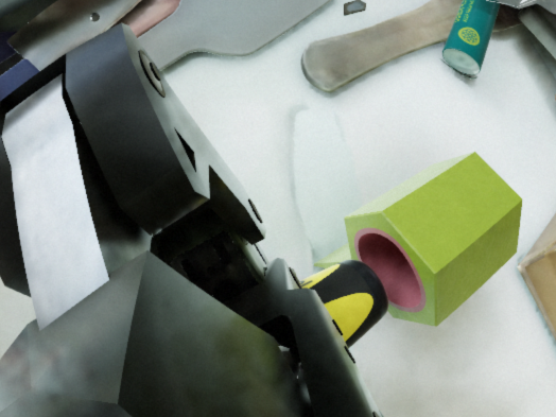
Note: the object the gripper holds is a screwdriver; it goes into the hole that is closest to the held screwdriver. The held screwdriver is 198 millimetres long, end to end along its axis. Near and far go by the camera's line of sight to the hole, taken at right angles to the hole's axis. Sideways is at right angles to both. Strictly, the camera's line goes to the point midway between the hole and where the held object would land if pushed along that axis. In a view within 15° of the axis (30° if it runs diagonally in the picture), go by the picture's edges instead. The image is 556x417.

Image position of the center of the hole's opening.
(387, 271)

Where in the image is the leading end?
(372, 282)

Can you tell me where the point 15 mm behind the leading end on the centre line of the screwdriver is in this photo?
(338, 305)

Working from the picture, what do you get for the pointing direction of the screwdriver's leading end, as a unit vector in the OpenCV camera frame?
[0.78, -0.40, 0.48]

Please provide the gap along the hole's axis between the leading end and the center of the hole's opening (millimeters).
2.3 mm

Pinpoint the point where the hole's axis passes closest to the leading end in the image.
(382, 275)

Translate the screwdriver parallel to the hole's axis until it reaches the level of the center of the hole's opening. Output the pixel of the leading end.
(377, 278)

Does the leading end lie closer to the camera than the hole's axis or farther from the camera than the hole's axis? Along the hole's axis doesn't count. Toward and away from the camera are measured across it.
Farther
